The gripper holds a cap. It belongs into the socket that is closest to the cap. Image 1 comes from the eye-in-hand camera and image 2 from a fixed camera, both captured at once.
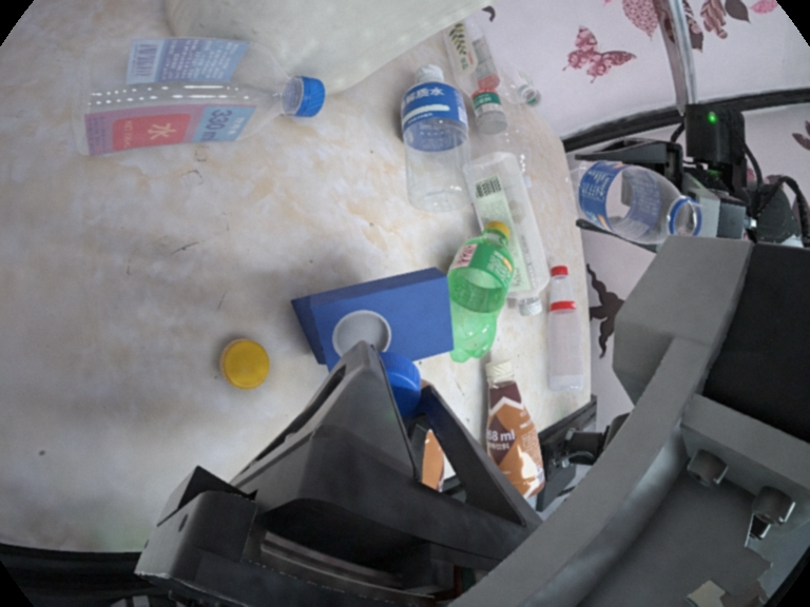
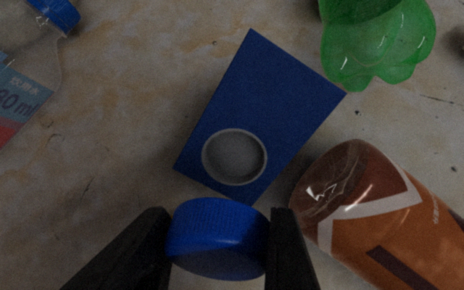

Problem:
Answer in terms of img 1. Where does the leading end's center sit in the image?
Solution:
(385, 379)
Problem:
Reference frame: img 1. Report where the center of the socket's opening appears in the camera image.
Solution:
(362, 338)
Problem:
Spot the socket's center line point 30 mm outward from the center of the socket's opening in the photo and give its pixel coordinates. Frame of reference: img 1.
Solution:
(371, 365)
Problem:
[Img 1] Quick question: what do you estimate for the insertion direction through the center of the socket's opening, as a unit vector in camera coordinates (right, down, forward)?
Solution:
[-0.26, -0.34, 0.90]
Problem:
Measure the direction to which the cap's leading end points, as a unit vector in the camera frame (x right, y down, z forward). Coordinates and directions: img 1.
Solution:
[0.01, -0.47, 0.88]
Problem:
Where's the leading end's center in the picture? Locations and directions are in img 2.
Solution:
(222, 225)
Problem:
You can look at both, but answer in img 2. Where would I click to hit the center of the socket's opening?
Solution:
(234, 158)
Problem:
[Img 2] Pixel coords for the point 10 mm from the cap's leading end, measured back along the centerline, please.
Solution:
(215, 260)
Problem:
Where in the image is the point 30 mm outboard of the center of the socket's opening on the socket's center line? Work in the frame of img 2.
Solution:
(229, 198)
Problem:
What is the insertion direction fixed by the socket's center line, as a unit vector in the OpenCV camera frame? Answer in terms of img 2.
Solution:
[0.07, -0.44, 0.89]
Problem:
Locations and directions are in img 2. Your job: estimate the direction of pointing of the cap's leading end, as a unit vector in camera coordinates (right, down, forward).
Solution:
[0.14, -0.68, 0.72]
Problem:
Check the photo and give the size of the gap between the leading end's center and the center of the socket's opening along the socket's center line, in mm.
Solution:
48
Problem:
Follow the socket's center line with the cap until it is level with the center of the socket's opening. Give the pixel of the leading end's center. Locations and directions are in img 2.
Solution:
(232, 151)
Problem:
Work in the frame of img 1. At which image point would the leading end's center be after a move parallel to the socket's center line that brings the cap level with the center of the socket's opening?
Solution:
(367, 332)
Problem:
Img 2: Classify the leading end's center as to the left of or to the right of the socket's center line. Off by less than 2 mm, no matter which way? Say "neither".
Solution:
neither
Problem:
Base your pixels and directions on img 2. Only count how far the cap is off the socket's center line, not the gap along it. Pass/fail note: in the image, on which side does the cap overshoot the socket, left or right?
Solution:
Left
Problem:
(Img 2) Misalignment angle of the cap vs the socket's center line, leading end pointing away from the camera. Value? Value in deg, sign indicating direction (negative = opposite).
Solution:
-17
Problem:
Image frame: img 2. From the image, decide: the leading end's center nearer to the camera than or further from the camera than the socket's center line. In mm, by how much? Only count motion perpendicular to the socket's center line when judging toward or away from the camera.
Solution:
4 mm nearer
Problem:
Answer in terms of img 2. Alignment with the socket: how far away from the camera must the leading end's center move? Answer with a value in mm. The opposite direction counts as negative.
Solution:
4
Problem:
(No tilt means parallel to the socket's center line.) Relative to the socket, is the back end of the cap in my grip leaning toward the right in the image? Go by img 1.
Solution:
No
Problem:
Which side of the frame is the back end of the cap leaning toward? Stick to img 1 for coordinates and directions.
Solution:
Left
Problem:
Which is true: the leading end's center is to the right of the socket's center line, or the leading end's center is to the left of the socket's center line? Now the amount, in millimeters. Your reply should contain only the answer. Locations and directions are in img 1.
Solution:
4 mm right
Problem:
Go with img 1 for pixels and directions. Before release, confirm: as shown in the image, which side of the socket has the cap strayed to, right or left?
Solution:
Right
